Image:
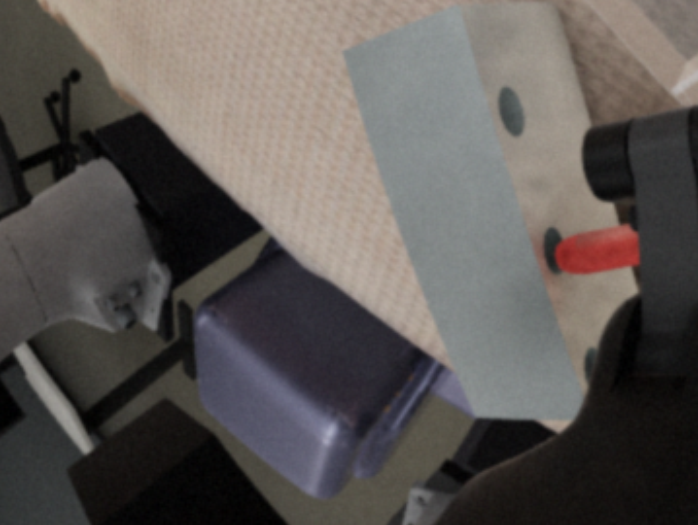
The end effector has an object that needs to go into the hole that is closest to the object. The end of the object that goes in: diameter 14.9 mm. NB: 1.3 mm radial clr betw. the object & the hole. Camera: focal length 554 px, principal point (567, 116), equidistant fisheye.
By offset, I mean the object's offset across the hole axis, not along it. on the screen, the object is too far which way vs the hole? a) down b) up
a
